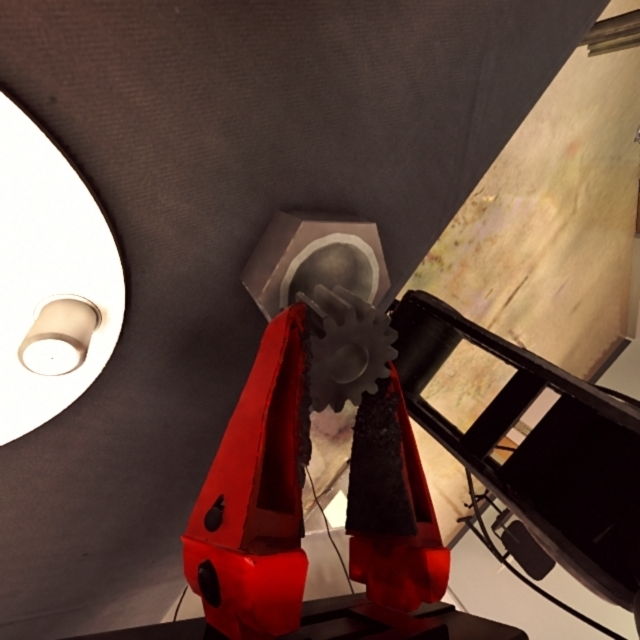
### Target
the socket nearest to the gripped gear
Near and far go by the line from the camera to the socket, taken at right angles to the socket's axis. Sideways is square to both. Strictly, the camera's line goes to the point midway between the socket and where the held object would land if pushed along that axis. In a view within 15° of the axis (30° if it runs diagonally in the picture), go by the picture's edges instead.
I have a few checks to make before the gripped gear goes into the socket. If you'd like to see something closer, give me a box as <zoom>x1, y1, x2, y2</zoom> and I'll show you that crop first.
<zoom>160, 170, 410, 420</zoom>
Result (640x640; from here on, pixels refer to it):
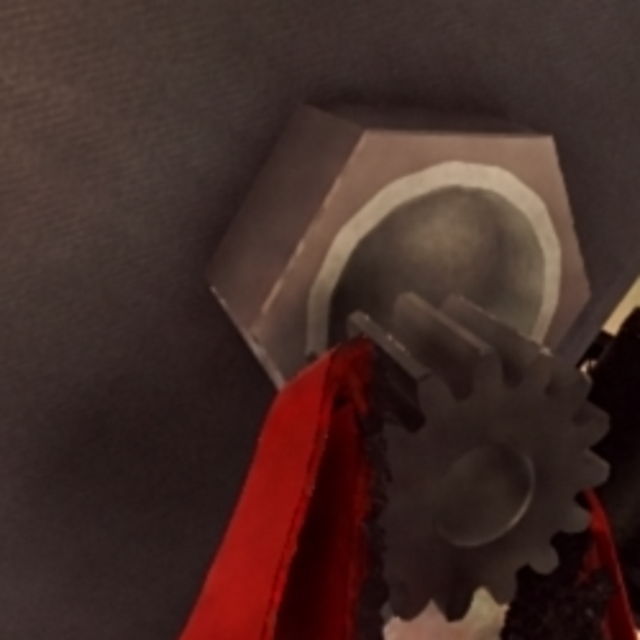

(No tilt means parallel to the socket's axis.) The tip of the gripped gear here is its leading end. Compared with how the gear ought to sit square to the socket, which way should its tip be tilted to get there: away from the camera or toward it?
Toward it
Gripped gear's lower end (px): [408, 416]
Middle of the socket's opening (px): [443, 312]
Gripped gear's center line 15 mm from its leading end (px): [450, 460]
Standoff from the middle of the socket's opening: 9.9 mm
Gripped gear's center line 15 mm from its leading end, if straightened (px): [457, 465]
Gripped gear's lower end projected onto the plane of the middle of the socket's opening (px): [380, 389]
